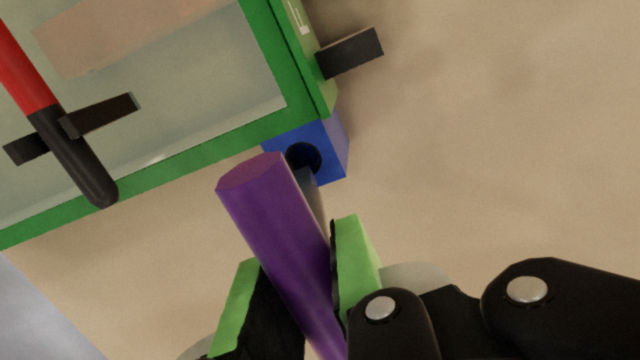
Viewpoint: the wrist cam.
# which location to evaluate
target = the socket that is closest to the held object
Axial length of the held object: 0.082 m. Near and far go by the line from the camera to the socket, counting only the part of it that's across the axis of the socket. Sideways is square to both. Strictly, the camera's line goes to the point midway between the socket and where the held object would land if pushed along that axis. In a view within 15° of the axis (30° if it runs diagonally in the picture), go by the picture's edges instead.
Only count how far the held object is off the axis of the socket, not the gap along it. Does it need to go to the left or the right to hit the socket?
left

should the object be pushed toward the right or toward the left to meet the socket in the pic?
toward the left

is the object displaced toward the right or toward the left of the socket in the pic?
toward the right

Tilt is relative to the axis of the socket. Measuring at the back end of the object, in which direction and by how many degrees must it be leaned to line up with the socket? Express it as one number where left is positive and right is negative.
+9°

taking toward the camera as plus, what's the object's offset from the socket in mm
-5.0 mm

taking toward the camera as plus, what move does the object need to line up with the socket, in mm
+5.0 mm

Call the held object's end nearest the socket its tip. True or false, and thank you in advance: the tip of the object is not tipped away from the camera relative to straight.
False

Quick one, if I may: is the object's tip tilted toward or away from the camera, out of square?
Away

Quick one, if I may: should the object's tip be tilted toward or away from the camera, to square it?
Toward
